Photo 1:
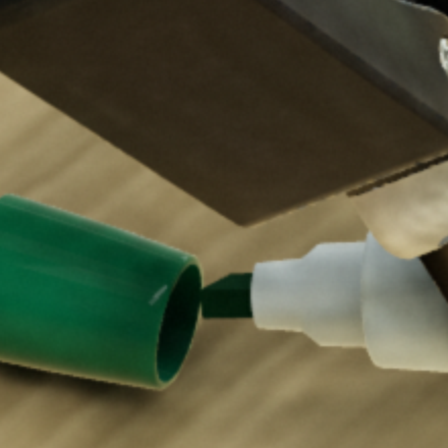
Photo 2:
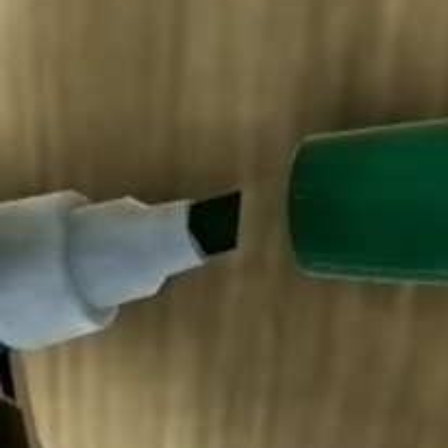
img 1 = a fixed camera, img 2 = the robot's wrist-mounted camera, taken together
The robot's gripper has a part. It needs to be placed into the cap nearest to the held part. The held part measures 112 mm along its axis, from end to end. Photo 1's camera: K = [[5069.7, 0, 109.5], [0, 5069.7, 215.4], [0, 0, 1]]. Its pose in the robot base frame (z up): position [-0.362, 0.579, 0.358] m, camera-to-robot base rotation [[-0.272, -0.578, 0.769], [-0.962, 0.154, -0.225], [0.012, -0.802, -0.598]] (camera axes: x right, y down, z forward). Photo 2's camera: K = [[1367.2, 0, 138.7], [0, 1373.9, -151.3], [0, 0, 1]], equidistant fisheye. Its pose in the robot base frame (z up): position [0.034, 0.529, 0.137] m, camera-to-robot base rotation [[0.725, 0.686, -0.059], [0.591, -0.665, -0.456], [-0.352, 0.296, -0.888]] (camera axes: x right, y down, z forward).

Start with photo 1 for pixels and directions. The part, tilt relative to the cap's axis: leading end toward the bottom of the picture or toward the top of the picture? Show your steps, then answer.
Leading end at (203, 299)
20 mm back along its center line: (381, 297)
If it were straight, that would be at (374, 343)
The difference has a component of 46.5 px toward the top of the picture
At about 9.17 px/mm, that's 46.5 / 9.17 = 5.1 mm
Its back end leans asin(5.1 / 20) = 15° that way, so its leading end points toward the bottom of the picture
So: Down
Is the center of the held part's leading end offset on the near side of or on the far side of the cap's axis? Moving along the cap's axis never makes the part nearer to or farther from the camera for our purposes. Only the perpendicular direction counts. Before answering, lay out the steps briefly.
Photo 1: leading end at (203, 299), cap at (179, 323)
Photo 2: leading end at (245, 210), cap at (307, 205)
Let g be the gap along the axis, d the offset away from photo 1's camera, and s the offset downward in photo 1
s ≈ -3.2 mm
In photo 1 it looks 2.0 mm out along the axis: 0.96 g + 0.28 d = 2.0
In photo 2 it looks 6.7 mm out along the axis: 0.95 g - 0.28 d - 0.1 s = 6.7
Solving: g = 4.4 mm, d = -7.9 mm
So: Near side
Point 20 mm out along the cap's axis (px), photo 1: (346, 367)
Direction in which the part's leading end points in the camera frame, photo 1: [-0.97, 0.01, 0.25]
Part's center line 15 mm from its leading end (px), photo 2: (119, 243)
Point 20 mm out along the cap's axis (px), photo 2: (144, 206)
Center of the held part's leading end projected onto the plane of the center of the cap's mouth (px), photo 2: (284, 210)
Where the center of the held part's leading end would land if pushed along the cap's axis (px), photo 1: (167, 289)
